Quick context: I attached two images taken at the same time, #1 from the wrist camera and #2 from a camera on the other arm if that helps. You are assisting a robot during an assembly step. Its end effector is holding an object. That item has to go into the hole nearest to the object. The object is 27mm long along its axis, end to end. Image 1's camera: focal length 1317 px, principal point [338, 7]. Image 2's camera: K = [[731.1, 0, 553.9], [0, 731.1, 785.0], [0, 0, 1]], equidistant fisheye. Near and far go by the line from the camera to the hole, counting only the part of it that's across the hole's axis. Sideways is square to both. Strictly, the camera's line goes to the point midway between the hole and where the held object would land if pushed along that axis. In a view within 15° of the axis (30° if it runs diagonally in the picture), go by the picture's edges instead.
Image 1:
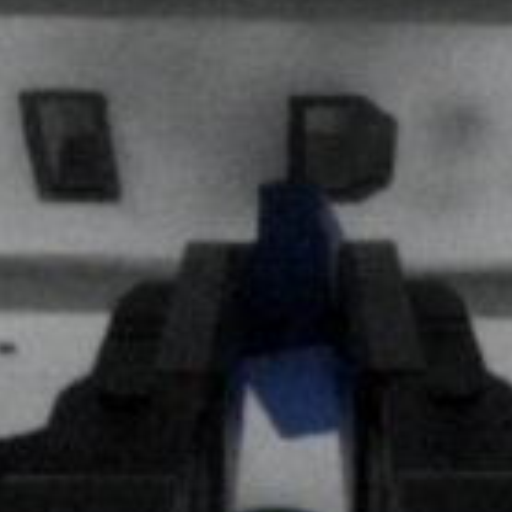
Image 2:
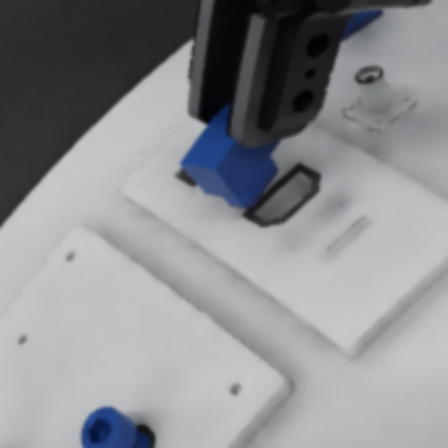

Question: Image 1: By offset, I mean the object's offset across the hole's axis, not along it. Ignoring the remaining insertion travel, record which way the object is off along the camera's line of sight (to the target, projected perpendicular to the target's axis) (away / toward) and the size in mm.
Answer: Away, 3.6 mm
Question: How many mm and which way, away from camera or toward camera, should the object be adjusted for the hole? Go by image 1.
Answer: 3.6 mm toward the camera.
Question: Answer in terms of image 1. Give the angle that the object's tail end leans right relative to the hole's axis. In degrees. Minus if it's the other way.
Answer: +1
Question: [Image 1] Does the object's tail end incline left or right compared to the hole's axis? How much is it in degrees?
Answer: 1 degree right
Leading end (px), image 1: [304, 215]
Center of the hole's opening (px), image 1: [341, 152]
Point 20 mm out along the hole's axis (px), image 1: [341, 273]
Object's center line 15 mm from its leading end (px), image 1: [305, 311]
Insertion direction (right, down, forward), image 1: [0.00, -0.69, 0.72]
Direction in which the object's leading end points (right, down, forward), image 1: [-0.02, -0.72, 0.70]
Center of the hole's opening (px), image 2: [285, 197]
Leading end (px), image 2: [256, 185]
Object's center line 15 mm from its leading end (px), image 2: [236, 157]
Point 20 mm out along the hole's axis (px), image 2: [262, 159]
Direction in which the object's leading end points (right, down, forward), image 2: [0.01, -0.20, 0.98]
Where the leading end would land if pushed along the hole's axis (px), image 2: [265, 199]
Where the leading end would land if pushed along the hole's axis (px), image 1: [305, 169]
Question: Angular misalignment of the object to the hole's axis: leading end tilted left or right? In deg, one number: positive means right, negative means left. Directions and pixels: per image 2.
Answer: +2
